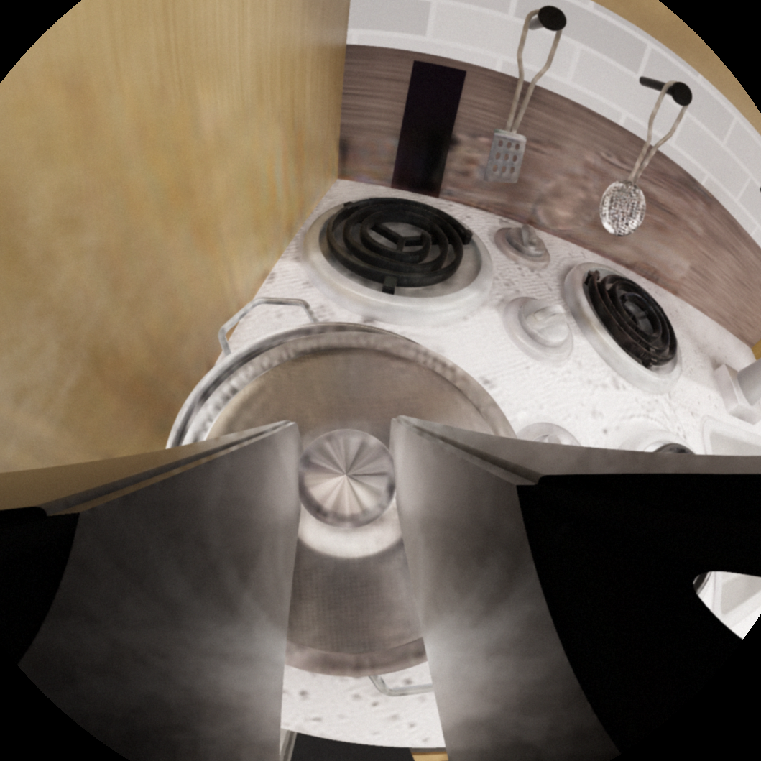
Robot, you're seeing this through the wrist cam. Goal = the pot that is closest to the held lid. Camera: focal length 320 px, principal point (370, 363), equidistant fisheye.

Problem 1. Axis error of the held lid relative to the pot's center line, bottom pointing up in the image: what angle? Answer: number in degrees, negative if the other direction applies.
1

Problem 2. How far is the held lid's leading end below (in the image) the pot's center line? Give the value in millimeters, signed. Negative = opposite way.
7.7

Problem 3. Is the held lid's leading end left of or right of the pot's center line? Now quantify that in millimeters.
right, 4.0 mm

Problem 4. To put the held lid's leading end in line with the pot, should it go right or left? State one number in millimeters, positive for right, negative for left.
-4.0

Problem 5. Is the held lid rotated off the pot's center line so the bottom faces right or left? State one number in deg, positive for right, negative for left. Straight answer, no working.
3

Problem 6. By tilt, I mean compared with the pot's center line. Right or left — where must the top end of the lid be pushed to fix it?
It must be pushed to the right.

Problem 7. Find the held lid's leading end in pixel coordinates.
(348, 490)

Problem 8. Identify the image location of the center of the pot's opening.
(333, 466)

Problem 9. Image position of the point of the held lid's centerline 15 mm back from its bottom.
(346, 477)

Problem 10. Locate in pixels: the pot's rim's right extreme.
(501, 465)

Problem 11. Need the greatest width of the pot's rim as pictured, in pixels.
336 px

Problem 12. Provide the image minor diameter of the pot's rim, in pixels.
319 px

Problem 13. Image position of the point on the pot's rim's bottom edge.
(329, 646)

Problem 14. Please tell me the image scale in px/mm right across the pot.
3.7

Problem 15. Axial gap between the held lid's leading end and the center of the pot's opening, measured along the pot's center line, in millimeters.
Hard to tell when looking along the axis: probably 0 to 10 mm. A look from the side would settle it.

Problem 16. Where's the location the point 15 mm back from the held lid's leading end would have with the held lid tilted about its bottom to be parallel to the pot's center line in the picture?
(351, 476)

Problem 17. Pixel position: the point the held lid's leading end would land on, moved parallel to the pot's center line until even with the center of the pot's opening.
(347, 494)
